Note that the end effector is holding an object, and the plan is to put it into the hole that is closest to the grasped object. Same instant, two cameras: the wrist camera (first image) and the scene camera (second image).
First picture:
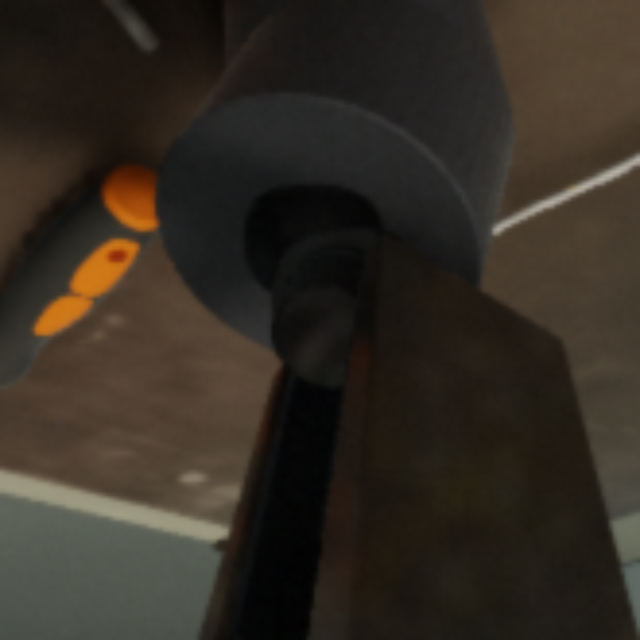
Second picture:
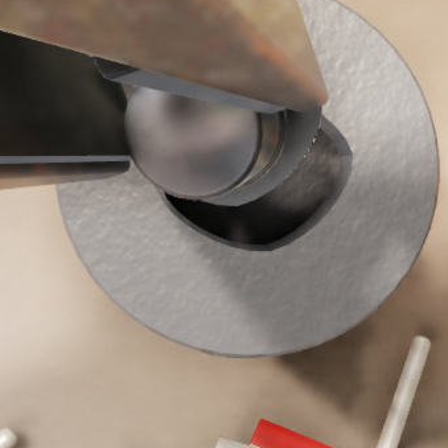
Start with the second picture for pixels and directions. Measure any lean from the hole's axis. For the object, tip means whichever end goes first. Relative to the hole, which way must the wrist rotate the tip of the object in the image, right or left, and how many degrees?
Left, 15 degrees
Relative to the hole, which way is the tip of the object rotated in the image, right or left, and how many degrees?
Right, 15 degrees
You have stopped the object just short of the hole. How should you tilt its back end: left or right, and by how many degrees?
Right, 15°
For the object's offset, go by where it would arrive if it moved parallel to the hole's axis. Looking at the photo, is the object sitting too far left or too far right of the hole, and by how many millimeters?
Too far left, 4.2 mm
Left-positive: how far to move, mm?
-4.2 mm
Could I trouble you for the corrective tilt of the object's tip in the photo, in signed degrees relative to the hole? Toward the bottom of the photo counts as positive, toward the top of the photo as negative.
+8°
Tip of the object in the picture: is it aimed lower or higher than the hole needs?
higher
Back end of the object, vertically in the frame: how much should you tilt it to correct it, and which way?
8°, up
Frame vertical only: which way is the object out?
Toward the top
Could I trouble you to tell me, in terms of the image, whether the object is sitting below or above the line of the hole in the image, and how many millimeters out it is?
Above, 5.8 mm
